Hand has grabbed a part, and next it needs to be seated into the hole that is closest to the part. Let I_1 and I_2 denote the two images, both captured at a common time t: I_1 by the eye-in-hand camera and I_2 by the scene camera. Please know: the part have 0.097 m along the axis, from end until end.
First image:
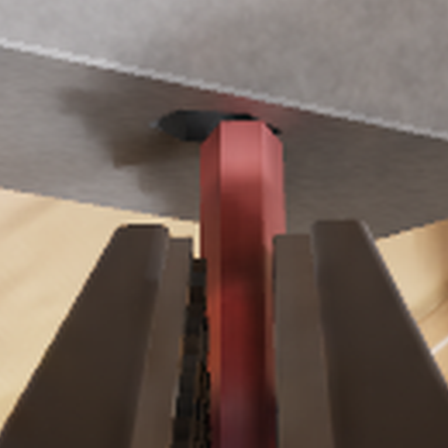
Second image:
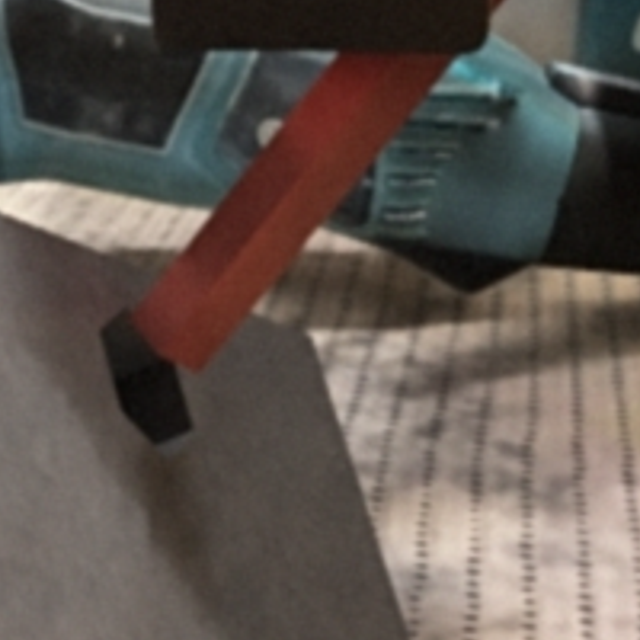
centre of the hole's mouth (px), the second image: (147,381)
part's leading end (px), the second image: (169,338)

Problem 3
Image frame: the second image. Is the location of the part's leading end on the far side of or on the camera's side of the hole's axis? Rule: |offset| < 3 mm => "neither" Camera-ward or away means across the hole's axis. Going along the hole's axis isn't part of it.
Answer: neither

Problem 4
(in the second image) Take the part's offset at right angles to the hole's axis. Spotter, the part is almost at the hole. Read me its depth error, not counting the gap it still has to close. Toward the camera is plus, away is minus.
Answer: -2 mm
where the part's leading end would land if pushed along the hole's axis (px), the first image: (242,123)
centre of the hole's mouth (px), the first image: (215,128)
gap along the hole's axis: 2 mm
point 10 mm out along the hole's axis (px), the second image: (265,331)
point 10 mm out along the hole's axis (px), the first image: (209,231)
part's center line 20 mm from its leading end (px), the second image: (333,133)
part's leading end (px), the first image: (241,145)

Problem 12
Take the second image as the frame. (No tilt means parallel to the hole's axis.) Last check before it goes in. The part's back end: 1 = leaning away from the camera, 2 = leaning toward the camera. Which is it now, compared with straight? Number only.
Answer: 2

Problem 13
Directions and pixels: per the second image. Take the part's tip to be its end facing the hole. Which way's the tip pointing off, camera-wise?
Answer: Away from the camera.

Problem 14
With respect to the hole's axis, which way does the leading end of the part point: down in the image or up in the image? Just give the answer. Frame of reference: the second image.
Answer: down

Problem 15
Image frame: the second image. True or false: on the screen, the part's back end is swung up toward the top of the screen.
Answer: True

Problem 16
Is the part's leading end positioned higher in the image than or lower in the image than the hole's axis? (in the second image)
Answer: higher

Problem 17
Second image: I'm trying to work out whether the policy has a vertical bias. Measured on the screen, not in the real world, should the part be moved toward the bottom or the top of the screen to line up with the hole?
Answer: Bottom
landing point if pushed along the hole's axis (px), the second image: (146,348)

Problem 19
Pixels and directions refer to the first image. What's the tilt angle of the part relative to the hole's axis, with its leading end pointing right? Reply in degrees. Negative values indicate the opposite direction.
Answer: -3

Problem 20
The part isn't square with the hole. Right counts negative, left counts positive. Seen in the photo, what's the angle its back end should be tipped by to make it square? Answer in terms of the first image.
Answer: 3°
